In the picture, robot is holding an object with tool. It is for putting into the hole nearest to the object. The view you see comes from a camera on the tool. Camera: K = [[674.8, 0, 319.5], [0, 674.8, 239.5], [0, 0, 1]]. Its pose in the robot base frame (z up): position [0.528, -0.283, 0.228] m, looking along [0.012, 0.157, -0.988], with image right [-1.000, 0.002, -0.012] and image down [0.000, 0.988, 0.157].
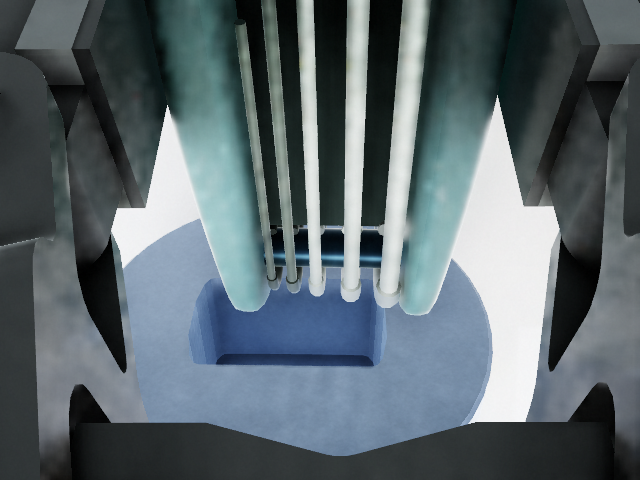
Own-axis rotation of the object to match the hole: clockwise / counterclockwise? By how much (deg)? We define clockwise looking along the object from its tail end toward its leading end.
Counterclockwise, 1 degree
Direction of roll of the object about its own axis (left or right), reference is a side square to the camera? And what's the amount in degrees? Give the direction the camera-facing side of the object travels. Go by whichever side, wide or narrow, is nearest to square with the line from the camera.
Left, 2 degrees
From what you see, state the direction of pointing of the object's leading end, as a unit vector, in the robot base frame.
[-0.01, 0.78, -0.63]
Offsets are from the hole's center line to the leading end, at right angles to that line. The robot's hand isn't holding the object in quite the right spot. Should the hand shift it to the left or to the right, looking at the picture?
It should shift it to the left.
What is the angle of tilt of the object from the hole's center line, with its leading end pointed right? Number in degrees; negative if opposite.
1
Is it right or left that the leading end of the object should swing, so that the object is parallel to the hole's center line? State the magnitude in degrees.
Left, 1 degree
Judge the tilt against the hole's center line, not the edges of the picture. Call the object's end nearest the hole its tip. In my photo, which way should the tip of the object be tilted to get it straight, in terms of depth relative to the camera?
Toward the camera
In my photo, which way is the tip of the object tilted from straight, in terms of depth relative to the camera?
Away from the camera
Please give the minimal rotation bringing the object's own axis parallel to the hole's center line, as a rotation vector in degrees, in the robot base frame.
[7, 0, 0]
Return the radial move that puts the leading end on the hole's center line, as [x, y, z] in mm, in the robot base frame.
[9.4, -5.3, -8.6]
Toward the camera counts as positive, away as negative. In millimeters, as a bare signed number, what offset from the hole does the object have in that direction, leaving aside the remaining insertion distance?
10
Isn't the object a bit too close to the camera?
Yes
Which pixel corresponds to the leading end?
[333, 288]
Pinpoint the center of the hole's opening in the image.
[288, 318]
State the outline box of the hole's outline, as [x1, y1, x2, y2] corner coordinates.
[181, 277, 389, 366]
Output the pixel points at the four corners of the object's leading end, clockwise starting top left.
[244, 263], [424, 267], [428, 315], [237, 310]
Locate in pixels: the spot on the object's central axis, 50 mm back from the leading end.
[332, 52]
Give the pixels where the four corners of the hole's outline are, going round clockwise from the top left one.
[201, 277], [382, 279], [389, 366], [181, 364]
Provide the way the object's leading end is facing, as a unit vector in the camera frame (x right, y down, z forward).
[0.02, 0.67, 0.74]
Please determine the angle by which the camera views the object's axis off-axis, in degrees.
38 degrees
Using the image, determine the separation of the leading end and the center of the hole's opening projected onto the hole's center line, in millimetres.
19 mm
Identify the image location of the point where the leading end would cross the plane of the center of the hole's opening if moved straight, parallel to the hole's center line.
[332, 355]
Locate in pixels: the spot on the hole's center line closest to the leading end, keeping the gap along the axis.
[285, 252]
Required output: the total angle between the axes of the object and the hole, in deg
7 degrees
